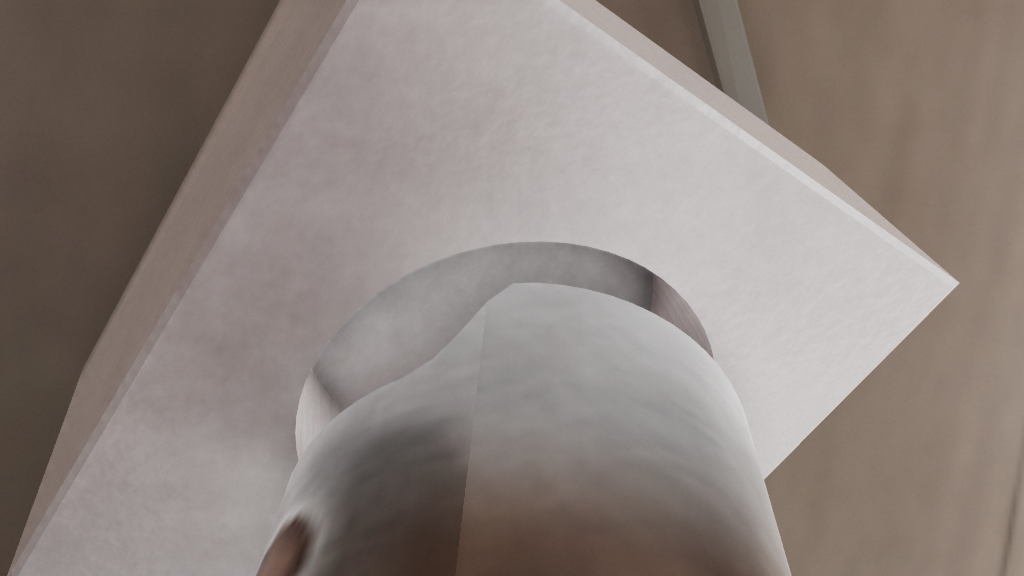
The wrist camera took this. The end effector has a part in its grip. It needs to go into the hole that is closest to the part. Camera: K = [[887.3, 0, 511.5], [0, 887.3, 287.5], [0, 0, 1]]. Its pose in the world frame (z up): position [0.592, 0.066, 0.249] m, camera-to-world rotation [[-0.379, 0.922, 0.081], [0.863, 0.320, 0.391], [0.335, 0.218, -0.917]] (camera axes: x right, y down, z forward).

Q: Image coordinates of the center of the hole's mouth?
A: x=513, y=427

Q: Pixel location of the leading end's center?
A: x=528, y=469

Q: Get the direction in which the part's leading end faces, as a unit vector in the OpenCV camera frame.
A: [0.04, -0.52, 0.85]

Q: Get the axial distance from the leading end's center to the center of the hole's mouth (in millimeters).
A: 13.3

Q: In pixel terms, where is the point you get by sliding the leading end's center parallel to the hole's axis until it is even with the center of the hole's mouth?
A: x=511, y=411

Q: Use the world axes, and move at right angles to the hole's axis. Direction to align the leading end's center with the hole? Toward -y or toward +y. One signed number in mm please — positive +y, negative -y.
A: 1.9

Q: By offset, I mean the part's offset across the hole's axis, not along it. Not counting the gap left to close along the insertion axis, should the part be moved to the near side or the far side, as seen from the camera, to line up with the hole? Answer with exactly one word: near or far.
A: far

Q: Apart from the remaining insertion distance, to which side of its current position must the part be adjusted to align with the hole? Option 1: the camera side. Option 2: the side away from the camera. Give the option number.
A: 2

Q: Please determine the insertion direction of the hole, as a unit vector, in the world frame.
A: [-0.35, 0.00, -0.94]

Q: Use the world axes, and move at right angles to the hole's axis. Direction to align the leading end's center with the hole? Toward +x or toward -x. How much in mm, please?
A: 2.7 mm +x

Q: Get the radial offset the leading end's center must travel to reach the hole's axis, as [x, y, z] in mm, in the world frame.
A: [2.7, 1.9, -1.0]

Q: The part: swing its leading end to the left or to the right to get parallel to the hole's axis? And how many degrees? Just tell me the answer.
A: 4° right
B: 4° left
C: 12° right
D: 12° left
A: D

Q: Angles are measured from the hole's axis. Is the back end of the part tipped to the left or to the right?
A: left

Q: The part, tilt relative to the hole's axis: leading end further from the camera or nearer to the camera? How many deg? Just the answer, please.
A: 3° further

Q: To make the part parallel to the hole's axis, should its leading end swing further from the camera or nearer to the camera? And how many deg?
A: 3° nearer
